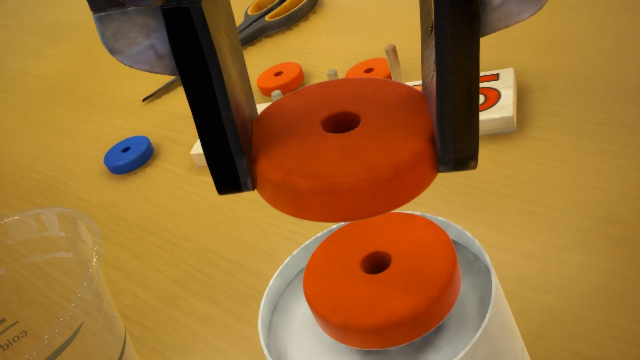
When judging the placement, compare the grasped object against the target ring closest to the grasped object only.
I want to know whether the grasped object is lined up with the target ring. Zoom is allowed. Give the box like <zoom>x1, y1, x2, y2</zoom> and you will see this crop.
<zoom>200, 10, 550, 360</zoom>
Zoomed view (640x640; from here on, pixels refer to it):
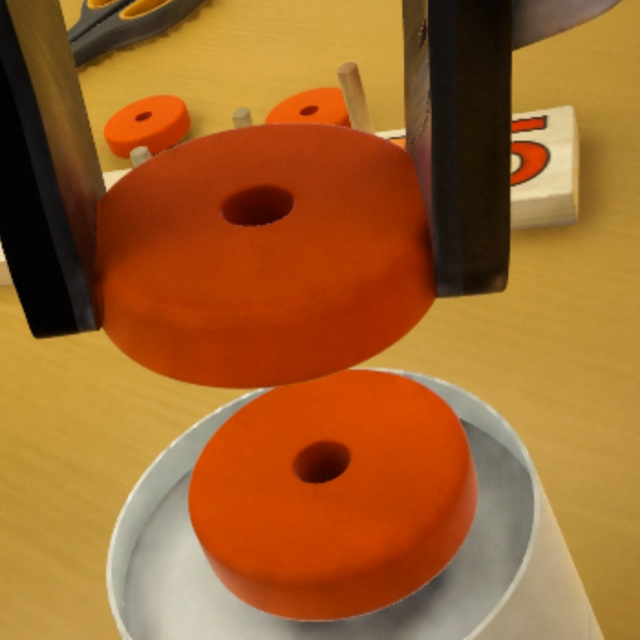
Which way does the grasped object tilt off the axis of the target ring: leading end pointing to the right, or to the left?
Left
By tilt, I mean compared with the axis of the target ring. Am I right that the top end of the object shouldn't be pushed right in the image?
Yes
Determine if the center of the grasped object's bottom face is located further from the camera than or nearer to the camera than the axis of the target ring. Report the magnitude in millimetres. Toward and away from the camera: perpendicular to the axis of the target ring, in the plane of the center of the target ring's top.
Nearer, 8 mm
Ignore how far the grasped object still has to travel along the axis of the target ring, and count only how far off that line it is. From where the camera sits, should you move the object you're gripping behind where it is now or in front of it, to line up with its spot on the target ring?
Behind
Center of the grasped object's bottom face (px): [269, 282]
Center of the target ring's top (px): [320, 460]
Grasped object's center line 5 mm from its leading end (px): [263, 243]
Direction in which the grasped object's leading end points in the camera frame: [0.15, 0.80, 0.59]
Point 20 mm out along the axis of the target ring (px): [278, 344]
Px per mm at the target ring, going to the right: 7.7
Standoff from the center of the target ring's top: 34 mm
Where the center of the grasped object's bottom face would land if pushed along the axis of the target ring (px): [346, 498]
